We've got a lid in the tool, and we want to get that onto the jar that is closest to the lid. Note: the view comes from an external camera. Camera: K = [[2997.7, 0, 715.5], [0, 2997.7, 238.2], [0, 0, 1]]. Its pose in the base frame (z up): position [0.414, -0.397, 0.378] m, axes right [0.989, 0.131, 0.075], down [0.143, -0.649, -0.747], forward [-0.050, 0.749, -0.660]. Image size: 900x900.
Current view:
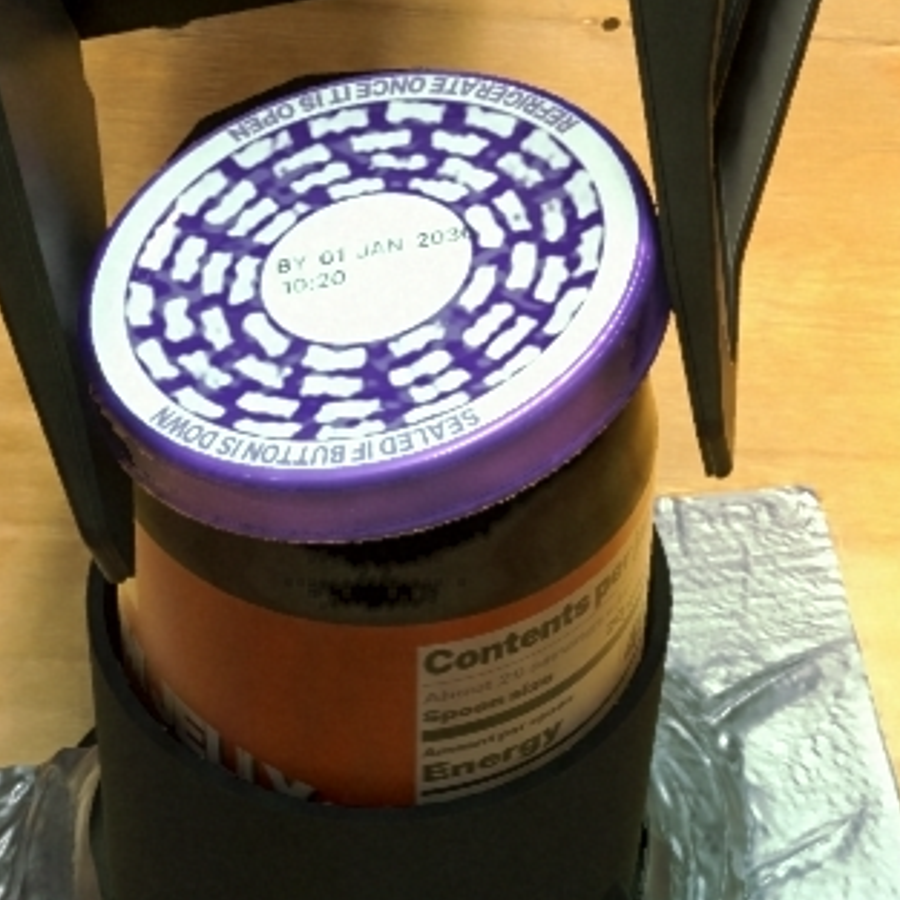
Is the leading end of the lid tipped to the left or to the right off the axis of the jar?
Right

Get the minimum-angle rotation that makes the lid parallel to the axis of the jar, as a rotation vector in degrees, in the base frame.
[-4, 12, 0]

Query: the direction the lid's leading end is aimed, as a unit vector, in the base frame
[0.21, 0.07, -0.98]

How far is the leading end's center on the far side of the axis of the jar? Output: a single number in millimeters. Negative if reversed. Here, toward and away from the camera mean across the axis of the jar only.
-30.4

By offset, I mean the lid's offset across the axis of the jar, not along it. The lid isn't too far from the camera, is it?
No, it isn't.

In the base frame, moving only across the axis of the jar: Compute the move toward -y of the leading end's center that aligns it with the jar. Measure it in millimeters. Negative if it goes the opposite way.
-29.8

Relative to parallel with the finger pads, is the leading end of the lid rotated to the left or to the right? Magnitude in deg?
0°

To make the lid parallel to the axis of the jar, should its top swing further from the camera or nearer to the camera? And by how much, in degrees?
1° further

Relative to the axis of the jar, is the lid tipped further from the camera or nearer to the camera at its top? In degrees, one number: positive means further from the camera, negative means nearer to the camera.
-1
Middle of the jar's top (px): x=386, y=218
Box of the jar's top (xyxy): [140, 66, 631, 389]
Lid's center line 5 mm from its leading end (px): x=372, y=286
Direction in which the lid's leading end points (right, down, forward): [0.14, 0.72, 0.68]
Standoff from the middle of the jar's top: 11.7 mm
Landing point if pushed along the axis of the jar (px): x=381, y=392
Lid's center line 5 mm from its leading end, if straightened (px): x=382, y=285
